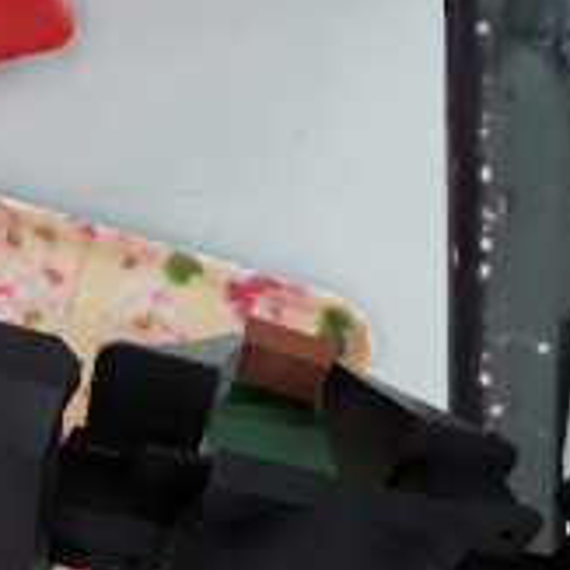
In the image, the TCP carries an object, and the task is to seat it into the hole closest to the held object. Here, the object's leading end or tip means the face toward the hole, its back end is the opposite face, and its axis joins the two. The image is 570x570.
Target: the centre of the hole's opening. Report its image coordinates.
x=271, y=396

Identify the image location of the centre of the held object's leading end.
x=274, y=381

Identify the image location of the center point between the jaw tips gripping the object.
x=288, y=355

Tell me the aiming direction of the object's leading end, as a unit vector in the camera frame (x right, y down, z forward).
[-0.26, 0.77, 0.58]

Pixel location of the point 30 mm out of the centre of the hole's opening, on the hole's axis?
x=283, y=326

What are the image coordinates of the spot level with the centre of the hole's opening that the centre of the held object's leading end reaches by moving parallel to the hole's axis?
x=271, y=396

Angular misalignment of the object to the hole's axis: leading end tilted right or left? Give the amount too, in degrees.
left, 8°

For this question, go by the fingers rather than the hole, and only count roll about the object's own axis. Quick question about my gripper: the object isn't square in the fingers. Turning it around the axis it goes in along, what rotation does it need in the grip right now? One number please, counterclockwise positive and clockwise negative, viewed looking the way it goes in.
7°

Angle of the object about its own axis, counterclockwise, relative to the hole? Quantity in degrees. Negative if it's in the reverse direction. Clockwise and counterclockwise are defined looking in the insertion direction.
-9

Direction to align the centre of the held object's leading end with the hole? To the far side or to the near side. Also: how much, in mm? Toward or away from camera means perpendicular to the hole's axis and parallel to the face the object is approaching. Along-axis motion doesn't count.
Unclear from this view: probably between 4 mm to the near side and 8 mm to the far side. I'd look again from closer, or from another side.

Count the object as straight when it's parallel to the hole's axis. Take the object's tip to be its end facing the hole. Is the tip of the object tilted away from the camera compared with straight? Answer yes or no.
yes

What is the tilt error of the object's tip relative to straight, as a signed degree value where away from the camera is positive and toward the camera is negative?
+9°
